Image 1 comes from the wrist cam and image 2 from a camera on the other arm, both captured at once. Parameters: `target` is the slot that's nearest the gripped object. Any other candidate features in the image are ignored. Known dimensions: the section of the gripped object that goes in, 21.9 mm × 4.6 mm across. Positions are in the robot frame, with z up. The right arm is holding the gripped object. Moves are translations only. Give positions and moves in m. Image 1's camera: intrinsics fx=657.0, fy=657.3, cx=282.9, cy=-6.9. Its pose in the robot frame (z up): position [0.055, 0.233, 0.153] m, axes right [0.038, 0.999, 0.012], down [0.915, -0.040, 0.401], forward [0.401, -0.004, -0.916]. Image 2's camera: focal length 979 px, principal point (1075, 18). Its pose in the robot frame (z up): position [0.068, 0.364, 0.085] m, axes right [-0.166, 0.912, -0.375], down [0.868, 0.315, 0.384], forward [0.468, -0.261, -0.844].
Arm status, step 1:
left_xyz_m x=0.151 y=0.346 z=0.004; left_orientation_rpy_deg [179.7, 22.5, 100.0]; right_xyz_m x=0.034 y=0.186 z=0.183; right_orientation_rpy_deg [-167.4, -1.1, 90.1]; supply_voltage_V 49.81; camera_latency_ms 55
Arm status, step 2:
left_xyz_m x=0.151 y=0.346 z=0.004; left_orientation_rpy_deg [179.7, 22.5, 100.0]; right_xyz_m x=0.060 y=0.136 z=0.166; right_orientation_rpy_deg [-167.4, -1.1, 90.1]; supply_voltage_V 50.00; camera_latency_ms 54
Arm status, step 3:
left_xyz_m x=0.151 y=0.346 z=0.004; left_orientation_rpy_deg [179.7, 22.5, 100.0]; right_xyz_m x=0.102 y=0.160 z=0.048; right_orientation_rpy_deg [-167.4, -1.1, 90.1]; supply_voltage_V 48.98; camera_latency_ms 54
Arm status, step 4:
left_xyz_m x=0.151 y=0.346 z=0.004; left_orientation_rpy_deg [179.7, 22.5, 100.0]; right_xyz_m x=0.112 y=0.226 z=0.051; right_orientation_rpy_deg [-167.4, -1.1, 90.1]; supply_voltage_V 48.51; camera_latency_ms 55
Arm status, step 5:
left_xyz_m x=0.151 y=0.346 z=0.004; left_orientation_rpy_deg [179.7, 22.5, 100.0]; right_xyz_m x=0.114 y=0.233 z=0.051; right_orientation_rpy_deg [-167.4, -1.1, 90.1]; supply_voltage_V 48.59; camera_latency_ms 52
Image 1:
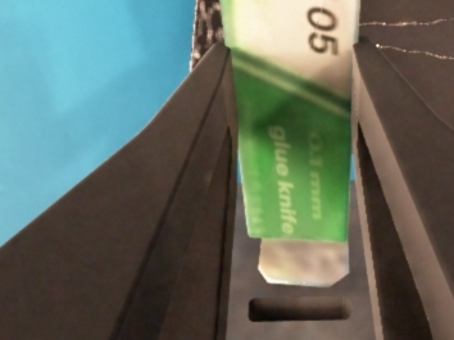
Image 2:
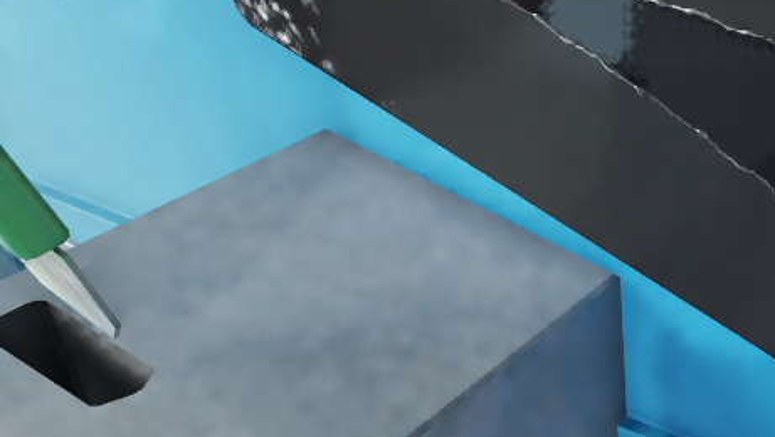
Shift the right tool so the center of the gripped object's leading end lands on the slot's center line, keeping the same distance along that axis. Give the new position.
x=0.114 y=0.233 z=0.054
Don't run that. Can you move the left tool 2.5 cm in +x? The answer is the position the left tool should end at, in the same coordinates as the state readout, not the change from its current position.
x=0.176 y=0.346 z=0.004
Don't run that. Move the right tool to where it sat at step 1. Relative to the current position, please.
x=-0.080 y=-0.047 z=0.132
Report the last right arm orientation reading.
[-167.4, -1.1, 90.1]
